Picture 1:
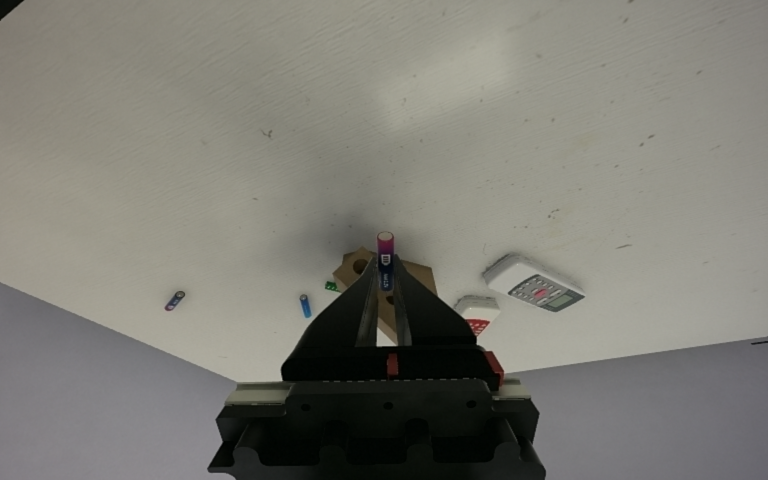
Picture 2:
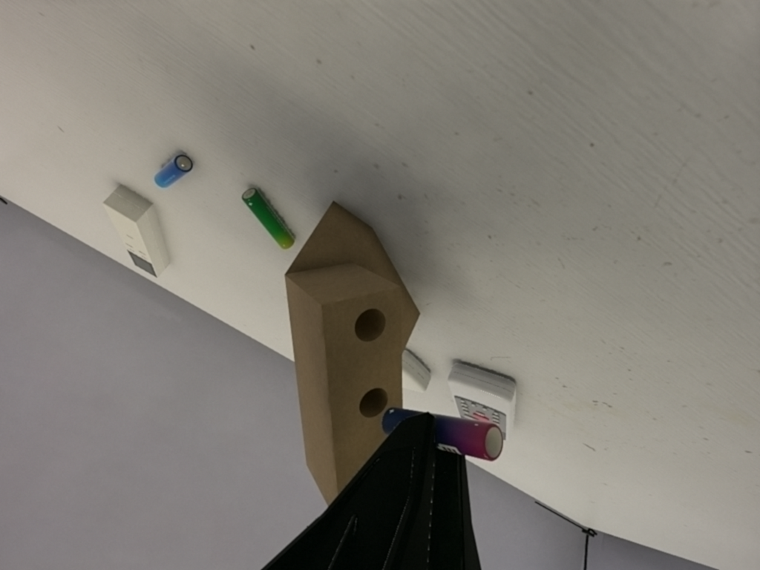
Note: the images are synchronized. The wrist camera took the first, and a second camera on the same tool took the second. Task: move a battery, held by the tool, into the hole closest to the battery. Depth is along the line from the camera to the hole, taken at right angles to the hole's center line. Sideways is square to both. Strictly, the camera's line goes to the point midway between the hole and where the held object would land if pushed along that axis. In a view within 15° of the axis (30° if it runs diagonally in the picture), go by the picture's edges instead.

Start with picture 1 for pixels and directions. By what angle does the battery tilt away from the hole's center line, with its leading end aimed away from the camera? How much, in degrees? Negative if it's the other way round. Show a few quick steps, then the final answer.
Leading end at (386,287)
30 mm back along its center line: (385,254)
If it were straight, that would be at (391,272)
The difference has a component of 16.2 px further from the camera
At about 1.56 px/mm, that's 16.2 / 1.56 = 10.4 mm
Its rear end leans asin(10.4 / 30) = 20° that way, so its leading end points nearer to the camera
Answer: -20

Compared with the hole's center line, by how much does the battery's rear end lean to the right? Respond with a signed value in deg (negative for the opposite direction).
-14
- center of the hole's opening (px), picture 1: (394,296)
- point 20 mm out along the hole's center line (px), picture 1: (397,289)
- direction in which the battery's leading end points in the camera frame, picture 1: [0.02, 0.79, 0.62]
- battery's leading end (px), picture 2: (389,421)
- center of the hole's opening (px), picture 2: (373,402)
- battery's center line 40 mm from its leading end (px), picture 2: (480,439)
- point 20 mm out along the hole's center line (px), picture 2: (399,429)
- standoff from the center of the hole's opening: 20.8 mm
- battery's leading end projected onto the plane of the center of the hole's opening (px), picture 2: (363,393)
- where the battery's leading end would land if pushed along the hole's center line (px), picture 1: (384,295)
